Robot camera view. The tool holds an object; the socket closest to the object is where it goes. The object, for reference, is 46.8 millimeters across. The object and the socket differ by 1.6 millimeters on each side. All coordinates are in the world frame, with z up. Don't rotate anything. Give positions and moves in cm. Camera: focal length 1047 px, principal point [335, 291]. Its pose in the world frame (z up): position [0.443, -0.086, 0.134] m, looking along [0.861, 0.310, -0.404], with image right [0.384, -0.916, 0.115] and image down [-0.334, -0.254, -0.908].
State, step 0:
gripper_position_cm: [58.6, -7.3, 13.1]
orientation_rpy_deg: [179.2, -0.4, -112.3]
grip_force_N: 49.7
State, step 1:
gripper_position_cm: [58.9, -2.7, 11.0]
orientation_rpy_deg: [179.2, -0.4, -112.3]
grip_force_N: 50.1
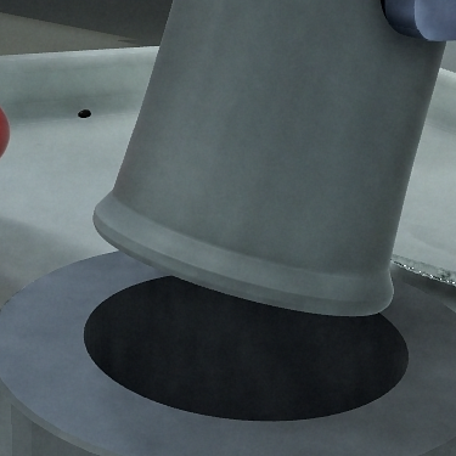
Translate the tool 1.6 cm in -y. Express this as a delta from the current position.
[0.0, -1.6, 0.0]
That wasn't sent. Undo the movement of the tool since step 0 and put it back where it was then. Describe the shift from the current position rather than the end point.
[-0.3, -4.6, 2.1]
